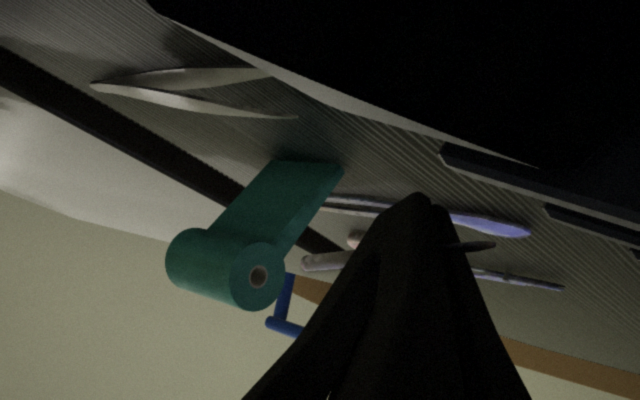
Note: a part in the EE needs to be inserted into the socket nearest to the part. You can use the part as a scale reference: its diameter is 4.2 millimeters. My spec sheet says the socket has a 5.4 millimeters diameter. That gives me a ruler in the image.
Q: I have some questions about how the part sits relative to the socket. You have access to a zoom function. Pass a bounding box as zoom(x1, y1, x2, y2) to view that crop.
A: zoom(220, 170, 420, 370)
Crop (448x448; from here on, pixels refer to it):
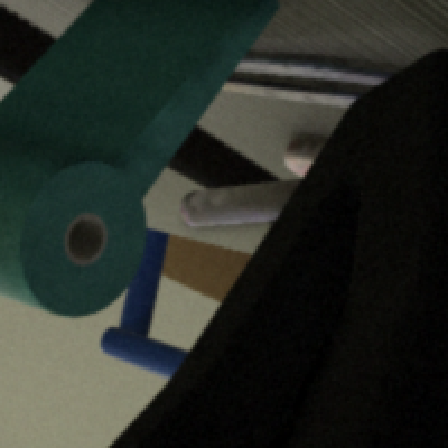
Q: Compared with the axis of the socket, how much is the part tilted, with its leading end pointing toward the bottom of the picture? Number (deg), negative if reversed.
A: 7
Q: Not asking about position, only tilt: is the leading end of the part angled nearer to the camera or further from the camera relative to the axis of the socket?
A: Further
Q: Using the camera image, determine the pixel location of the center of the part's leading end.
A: [195, 208]
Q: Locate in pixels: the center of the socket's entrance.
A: [85, 239]
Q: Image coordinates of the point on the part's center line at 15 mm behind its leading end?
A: [253, 202]
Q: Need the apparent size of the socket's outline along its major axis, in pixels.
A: 43
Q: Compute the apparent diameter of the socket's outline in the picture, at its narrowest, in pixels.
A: 33
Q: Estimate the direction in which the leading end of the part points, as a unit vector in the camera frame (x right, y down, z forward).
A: [-0.44, 0.13, 0.89]
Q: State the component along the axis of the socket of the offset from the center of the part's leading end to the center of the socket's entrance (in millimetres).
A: 19
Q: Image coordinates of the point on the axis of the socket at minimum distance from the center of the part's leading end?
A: [185, 266]
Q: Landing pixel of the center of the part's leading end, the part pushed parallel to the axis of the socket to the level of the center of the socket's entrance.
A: [94, 185]
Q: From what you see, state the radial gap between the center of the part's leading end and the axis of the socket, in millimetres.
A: 7
